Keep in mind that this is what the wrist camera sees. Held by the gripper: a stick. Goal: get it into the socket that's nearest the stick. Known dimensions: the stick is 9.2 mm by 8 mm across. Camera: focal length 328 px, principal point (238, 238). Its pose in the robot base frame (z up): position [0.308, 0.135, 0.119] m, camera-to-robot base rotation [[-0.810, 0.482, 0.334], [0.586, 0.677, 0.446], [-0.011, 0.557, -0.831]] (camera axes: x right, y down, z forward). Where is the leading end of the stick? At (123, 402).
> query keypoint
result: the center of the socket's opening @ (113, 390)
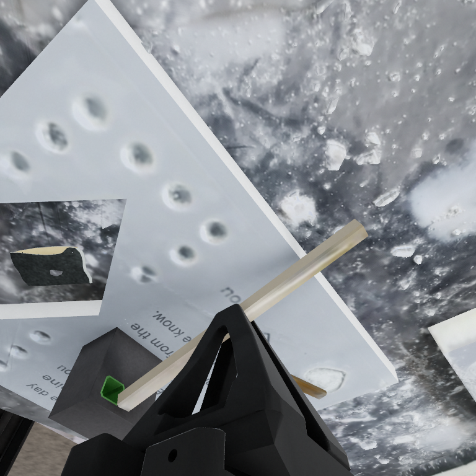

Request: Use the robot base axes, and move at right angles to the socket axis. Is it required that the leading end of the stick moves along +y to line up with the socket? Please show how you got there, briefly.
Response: Move down in the image ≈ -8.4 mm, along [0.00, 0.71, 0.71]
Move farther from the camera ≈ -0.7 mm, along [0.00, 0.71, -0.71]
y: -8.4 × 0.71 + -0.7 × 0.71 = -6.5 mm
Final answer: no

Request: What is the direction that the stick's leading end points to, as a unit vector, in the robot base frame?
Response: [0.97, 0.00, 0.26]

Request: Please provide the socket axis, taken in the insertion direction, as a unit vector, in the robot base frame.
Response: [1.00, 0.00, 0.00]

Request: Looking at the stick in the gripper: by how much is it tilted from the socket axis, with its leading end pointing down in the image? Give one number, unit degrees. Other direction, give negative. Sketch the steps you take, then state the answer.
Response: Leading end at (123, 402)
50 mm back along its center line: (194, 350)
If it were straight, that would be at (193, 371)
The difference has a component of 18.3 px up in the image
At about 2.02 px/mm, that's 18.3 / 2.02 = 9.1 mm
Its back end leans asin(9.1 / 50) = 10° that way, so its leading end points down in the image
Final answer: 10

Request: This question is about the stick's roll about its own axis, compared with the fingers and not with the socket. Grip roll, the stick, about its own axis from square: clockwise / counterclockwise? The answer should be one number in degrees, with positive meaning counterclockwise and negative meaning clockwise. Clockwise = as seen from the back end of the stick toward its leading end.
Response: 6

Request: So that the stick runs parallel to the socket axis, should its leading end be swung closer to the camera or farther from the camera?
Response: farther

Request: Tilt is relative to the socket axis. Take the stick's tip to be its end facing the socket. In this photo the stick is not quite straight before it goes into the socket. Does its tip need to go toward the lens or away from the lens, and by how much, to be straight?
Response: Away from the lens, 11°

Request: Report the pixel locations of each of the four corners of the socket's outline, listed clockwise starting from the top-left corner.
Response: (108, 376), (123, 386), (118, 404), (101, 394)

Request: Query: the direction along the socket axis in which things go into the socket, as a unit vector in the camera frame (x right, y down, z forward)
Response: [-0.81, 0.48, 0.33]

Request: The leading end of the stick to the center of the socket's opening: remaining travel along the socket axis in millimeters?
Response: 4.2 mm

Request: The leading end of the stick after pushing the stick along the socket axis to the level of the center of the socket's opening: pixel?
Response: (118, 405)
